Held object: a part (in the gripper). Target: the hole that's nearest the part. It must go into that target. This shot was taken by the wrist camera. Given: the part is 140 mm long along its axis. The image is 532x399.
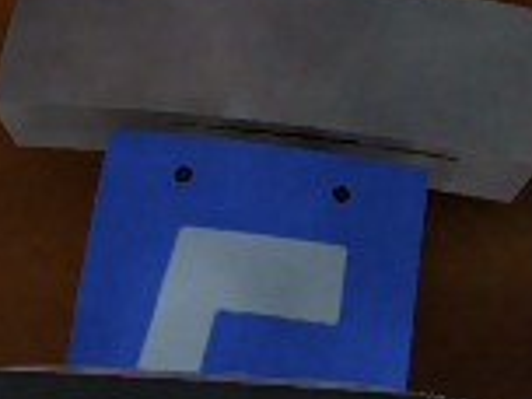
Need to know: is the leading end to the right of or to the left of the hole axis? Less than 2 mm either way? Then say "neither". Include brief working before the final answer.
Leading end at [268, 141], hole at [302, 136]
Gap along the axis ≈ 4.0 mm
Pushed straight in, it lands at [270, 127]
Its miss has a component of 33.1 px to the left
Scale that way ≈ 4.09 px/mm
Offset = 33.1 / 4.09 = 8.1 mm
Answer: left
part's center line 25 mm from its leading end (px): [256, 235]
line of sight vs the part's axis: 63 degrees
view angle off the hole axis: 63 degrees
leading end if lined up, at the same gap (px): [300, 150]
